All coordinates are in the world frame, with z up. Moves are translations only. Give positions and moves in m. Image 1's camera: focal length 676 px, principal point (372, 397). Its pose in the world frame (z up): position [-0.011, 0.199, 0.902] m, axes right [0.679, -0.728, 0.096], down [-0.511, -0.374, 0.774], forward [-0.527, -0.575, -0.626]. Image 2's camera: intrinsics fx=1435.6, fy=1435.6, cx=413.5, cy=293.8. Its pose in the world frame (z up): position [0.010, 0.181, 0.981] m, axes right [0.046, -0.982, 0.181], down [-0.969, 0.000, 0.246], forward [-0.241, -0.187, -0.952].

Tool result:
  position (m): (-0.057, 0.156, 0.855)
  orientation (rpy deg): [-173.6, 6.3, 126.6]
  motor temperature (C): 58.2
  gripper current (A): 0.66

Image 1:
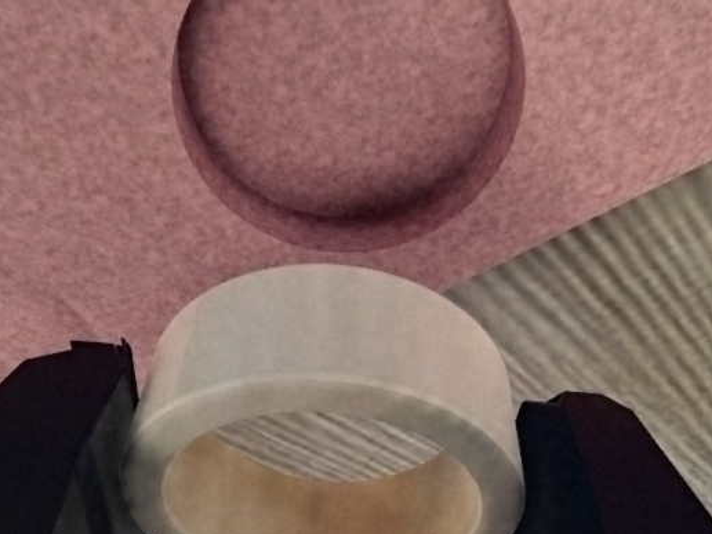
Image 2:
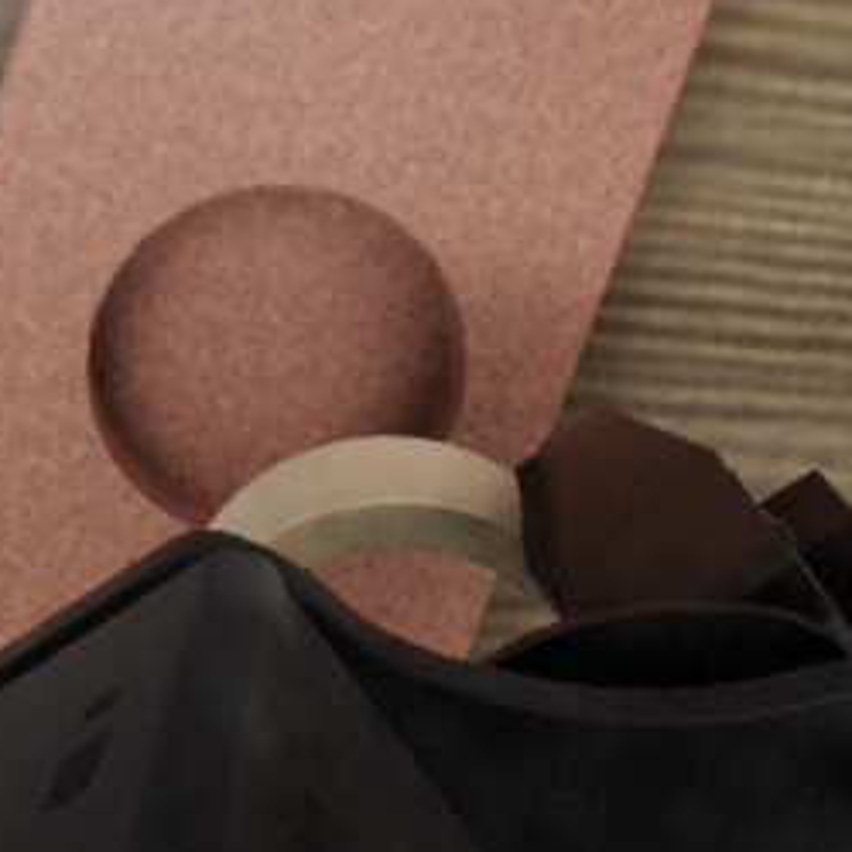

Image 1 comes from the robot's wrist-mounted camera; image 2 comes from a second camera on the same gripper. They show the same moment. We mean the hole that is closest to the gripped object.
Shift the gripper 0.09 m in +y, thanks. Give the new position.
(-0.057, 0.246, 0.855)
